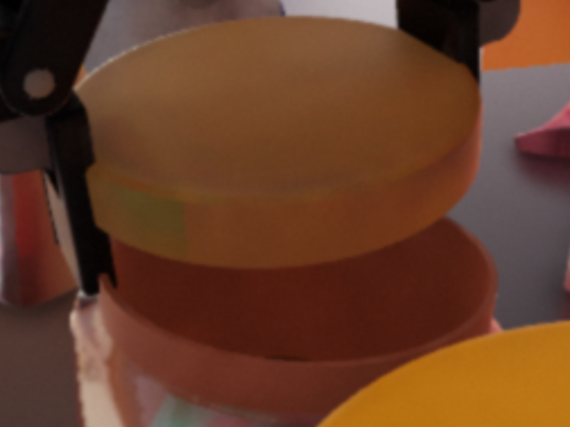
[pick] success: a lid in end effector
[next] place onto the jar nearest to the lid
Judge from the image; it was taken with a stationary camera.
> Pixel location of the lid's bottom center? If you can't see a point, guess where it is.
(272, 144)
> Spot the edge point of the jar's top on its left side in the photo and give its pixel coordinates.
(101, 245)
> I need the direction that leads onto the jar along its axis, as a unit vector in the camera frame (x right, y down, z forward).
[0.04, 0.94, 0.34]
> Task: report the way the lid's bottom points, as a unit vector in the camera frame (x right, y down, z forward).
[0.16, 0.87, 0.47]
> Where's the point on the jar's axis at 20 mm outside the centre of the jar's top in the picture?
(304, 153)
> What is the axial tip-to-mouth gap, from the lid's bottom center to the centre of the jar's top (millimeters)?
16.8 mm
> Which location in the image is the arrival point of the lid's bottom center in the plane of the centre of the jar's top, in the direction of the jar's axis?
(269, 224)
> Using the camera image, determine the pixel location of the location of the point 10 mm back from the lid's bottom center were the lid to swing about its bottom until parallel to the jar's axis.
(273, 93)
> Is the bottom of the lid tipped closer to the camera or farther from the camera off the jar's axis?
Farther
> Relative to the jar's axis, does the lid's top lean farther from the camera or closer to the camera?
Closer
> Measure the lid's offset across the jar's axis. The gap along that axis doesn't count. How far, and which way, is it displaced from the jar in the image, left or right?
5.9 mm left
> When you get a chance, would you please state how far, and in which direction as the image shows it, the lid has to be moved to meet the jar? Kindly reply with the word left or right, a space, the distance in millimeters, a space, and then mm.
right 5.9 mm
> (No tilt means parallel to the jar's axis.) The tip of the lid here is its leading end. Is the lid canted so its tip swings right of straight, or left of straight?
Right
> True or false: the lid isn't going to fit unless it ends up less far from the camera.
True
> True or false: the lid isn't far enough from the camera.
False
